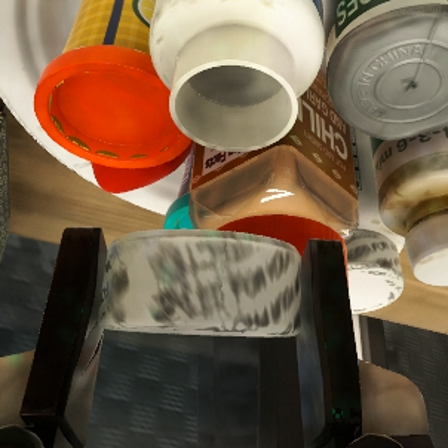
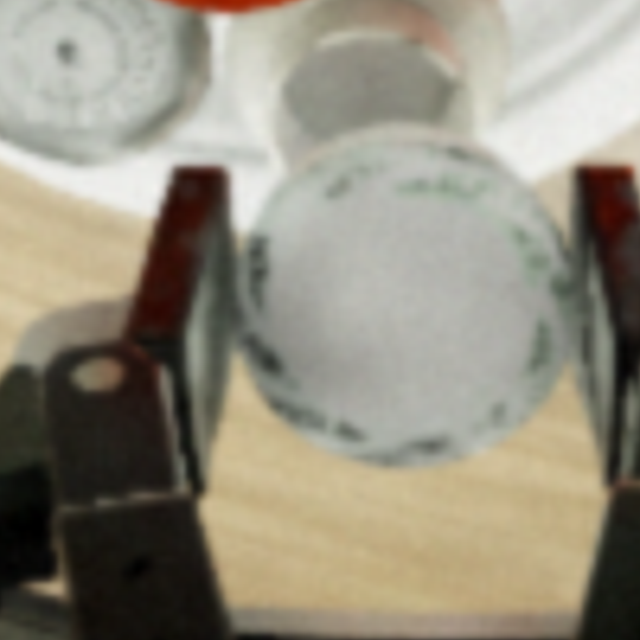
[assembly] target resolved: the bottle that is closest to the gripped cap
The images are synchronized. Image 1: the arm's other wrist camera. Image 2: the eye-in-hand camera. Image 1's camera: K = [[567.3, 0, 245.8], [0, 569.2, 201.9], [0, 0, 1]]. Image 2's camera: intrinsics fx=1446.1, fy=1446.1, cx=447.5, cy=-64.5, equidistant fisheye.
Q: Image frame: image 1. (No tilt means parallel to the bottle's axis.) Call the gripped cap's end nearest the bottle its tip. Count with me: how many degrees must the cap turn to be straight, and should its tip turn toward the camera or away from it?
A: 20 degrees, away from the camera.

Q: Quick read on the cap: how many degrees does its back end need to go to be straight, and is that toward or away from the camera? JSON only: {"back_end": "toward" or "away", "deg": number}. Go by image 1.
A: {"back_end": "toward", "deg": 20}

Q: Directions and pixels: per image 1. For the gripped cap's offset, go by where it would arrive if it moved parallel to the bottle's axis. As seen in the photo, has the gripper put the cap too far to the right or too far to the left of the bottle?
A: It has put it too far to the left.

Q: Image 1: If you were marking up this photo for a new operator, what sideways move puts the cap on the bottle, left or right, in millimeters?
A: Right, 4.2 mm
